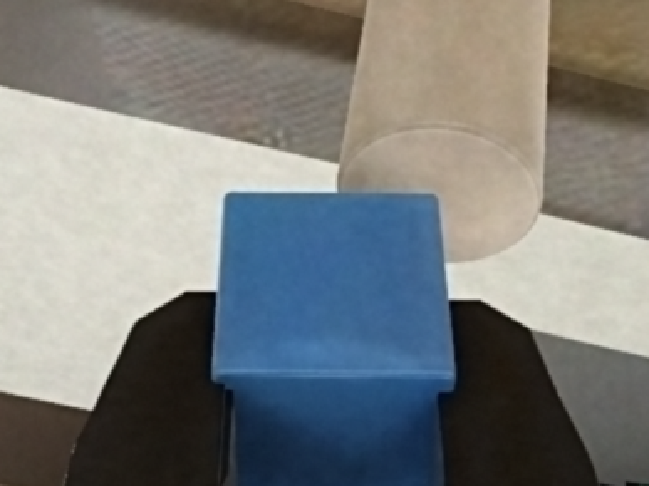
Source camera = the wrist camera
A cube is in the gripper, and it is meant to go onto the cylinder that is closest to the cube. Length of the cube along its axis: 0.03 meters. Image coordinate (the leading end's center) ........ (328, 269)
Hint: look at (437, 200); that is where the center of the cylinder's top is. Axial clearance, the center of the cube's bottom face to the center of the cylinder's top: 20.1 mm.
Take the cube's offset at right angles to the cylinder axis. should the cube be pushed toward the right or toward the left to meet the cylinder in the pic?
toward the right
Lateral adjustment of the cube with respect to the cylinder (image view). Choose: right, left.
Right
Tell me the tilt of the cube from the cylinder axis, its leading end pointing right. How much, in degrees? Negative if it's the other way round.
-8
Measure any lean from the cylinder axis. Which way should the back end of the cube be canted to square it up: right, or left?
It should be canted left.
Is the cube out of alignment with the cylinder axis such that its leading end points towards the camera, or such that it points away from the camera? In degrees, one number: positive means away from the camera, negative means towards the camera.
5
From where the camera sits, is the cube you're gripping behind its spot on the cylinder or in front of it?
In front
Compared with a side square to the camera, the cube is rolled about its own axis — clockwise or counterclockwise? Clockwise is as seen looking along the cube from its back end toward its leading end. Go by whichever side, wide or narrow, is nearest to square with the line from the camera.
clockwise
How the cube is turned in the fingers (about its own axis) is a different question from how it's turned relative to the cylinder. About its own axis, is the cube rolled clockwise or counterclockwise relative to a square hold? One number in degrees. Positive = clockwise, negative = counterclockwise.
0
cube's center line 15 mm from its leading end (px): (329, 355)
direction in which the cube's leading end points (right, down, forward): [0.01, -0.69, 0.72]
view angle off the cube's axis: 46°
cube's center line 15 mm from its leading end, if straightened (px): (313, 360)
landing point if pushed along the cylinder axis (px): (346, 161)
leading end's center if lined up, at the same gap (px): (426, 309)
